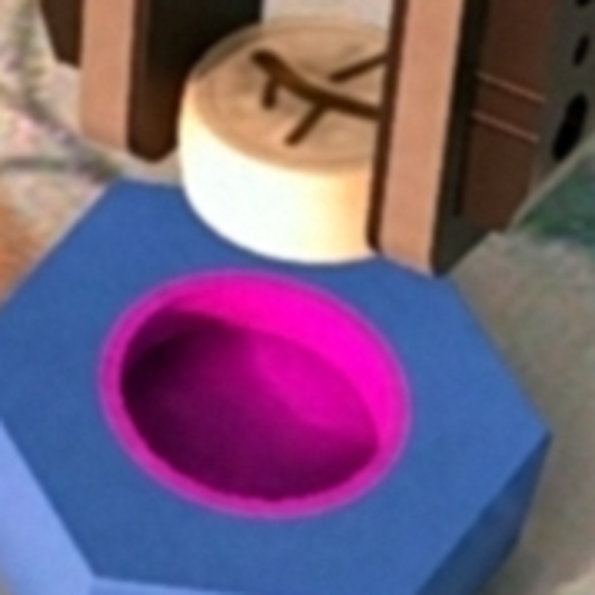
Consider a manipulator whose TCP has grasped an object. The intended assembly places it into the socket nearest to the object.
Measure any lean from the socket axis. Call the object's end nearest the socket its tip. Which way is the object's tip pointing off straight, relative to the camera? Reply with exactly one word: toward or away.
toward
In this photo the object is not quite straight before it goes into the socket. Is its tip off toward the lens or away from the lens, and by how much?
Toward the lens, 9°
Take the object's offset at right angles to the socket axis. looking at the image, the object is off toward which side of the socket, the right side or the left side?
the right side
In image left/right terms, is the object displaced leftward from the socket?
No
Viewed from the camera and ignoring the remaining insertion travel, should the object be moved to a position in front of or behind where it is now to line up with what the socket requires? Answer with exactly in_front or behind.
in_front
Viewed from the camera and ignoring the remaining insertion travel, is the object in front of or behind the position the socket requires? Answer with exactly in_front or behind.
behind
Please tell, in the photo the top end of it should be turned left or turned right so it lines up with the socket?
right
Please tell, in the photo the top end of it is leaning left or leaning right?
left
